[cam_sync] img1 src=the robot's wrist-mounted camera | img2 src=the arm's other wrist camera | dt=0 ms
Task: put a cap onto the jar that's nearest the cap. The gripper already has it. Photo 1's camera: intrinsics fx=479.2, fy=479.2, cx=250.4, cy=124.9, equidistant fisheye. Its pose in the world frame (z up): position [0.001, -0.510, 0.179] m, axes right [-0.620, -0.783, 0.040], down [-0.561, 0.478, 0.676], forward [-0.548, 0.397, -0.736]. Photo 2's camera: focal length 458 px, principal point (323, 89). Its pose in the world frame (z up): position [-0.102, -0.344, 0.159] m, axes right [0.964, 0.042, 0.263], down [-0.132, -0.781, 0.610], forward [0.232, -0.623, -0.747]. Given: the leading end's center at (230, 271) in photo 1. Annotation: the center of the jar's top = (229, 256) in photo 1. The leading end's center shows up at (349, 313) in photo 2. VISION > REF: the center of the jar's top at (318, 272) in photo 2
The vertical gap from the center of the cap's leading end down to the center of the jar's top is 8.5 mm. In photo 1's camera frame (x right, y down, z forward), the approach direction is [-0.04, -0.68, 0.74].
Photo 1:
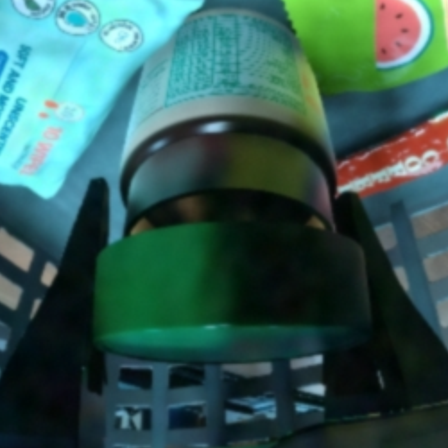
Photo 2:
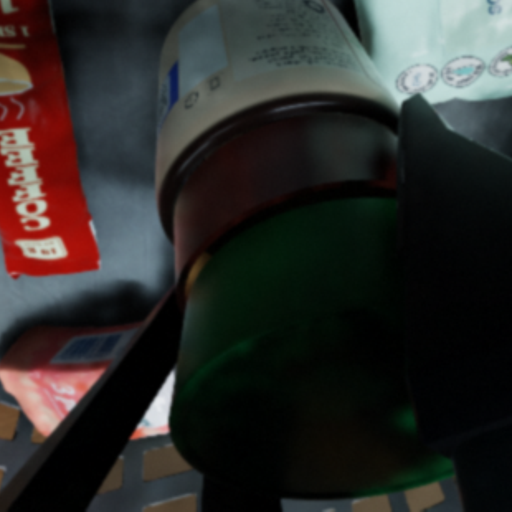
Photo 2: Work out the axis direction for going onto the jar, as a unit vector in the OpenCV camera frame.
[-0.26, -0.61, 0.75]

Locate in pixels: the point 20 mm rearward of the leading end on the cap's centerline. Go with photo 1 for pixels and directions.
(233, 349)

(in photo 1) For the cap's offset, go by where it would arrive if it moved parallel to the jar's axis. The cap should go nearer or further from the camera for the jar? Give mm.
Further, 6.3 mm.

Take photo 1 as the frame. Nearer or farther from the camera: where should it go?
farther

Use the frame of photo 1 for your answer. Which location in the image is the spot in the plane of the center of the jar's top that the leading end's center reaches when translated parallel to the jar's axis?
(229, 243)

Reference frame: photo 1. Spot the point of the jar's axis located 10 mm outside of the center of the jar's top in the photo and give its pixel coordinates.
(229, 288)

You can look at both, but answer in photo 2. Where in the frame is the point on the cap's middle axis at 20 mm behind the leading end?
(364, 421)

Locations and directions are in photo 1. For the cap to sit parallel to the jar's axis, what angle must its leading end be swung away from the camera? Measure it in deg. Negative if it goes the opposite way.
13

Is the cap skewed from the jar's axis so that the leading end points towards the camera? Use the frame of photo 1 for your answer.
yes

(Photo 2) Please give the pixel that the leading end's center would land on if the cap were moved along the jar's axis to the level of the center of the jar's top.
(338, 277)

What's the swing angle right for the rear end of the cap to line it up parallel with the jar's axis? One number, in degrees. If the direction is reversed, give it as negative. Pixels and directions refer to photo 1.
-1

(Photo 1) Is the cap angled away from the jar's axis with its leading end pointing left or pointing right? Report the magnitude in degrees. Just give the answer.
left, 1°

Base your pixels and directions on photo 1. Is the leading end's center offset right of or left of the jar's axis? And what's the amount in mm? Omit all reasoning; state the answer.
right, 0.2 mm

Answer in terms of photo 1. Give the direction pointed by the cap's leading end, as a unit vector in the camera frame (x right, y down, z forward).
[-0.05, -0.83, 0.56]
